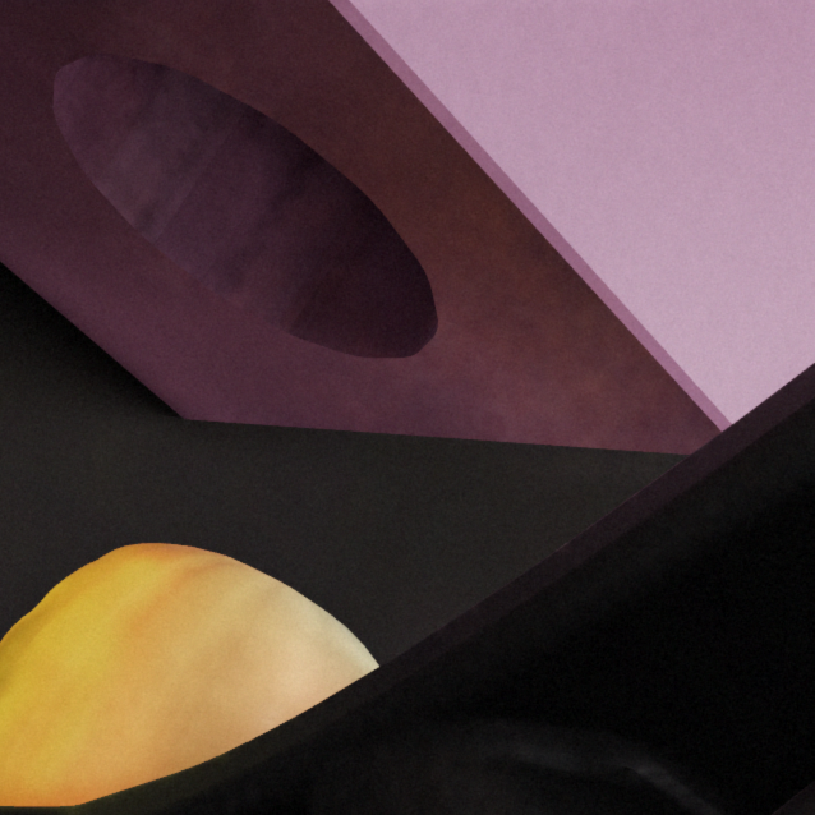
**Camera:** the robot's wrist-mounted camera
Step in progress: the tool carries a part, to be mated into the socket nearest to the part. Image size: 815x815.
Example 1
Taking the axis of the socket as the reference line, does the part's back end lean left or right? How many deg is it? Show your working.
Leading end at x=284, y=584
10 mm back along its center line: x=220, y=695
If it were straight, that would be at x=215, y=691
The difference has a component of 6.7 px right
At about 12.91 px/mm, that's 6.7 / 12.91 = 0.5 mm
Its back end leans asin(0.5 / 10) = 3° that way, so its leading end points left
So: 3° right
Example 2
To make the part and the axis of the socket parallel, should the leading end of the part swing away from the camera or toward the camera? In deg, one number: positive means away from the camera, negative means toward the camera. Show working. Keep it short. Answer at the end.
If it were straight, the part would be seen about 78° from end-on
It's seen about 82° from end-on
Its back end leans 82 - 78 = 4° away from the camera, so its leading end points toward the camera
So: 4
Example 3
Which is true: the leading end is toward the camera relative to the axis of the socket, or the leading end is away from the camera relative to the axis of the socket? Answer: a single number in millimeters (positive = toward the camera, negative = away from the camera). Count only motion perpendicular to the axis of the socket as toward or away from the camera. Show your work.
Leading end at x=284, y=584, socket at x=240, y=219
Gap along the axis ≈ 24.5 mm
Pushed straight in, it lands at x=449, y=330
Its miss has a component of 24.2 px toward the camera
Scale that way ≈ 4.76 px/mm
Offset = 24.2 / 4.76 = 5.1 mm
So: 5.1
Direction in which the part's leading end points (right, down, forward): [0.50, -0.86, 0.07]
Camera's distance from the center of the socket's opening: 13.4 cm
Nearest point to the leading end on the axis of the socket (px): x=77, y=461
